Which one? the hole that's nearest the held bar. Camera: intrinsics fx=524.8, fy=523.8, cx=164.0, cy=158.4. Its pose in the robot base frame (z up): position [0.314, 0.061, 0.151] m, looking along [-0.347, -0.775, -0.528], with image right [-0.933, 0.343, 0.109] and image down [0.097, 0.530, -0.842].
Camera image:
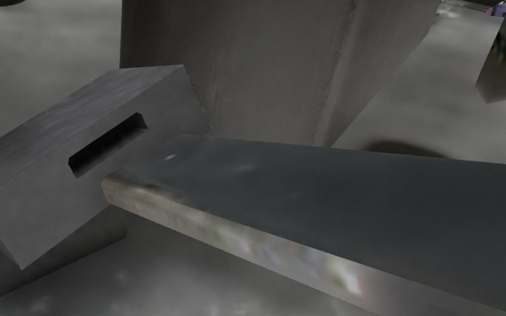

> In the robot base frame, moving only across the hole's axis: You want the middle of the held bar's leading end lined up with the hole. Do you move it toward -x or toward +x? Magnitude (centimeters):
0.59 cm -x

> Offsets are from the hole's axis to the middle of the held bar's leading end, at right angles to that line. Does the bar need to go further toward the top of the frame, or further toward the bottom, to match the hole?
Further toward the top

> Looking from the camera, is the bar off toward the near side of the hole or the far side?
Near side

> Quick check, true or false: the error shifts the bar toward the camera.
True

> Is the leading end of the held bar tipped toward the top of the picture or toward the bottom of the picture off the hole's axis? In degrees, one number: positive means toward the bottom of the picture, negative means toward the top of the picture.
1

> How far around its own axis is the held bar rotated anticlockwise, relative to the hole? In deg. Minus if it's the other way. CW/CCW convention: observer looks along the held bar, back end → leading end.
-7

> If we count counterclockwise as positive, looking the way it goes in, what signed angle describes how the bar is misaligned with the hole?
-7°

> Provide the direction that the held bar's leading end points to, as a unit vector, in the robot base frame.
[0.20, -0.88, -0.42]

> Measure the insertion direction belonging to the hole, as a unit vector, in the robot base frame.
[0.19, -0.89, -0.41]
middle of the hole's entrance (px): (108, 143)
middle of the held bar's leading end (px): (143, 165)
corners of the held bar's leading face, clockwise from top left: (95, 179), (179, 132), (186, 152), (104, 200)
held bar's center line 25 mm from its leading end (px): (215, 180)
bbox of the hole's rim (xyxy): [68, 113, 147, 177]
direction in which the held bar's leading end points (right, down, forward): [-0.54, -0.10, 0.84]
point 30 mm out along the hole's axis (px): (169, 156)
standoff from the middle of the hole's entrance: 2.87 cm
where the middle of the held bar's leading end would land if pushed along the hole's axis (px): (88, 151)
